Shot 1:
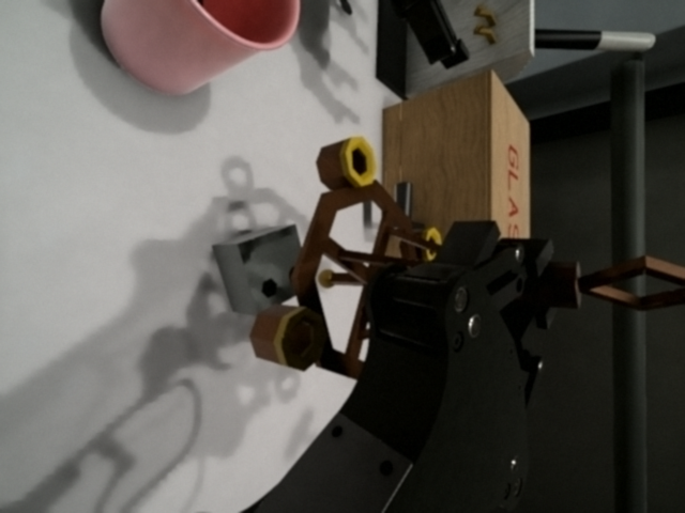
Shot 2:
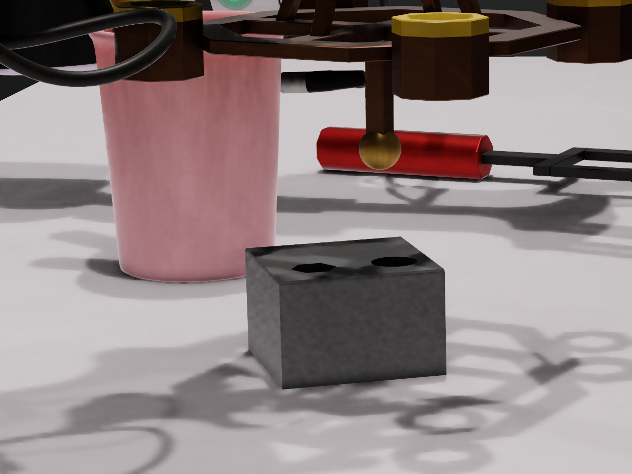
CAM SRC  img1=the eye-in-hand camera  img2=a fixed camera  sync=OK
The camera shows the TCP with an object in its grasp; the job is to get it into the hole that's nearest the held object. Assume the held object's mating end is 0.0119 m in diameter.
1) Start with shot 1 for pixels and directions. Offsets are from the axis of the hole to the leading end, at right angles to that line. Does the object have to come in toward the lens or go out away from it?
out
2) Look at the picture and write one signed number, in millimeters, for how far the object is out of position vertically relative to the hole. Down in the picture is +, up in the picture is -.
+1.6 mm
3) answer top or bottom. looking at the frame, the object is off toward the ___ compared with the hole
bottom
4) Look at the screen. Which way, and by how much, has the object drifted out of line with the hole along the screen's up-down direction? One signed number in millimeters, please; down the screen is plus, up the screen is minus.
+1.6 mm
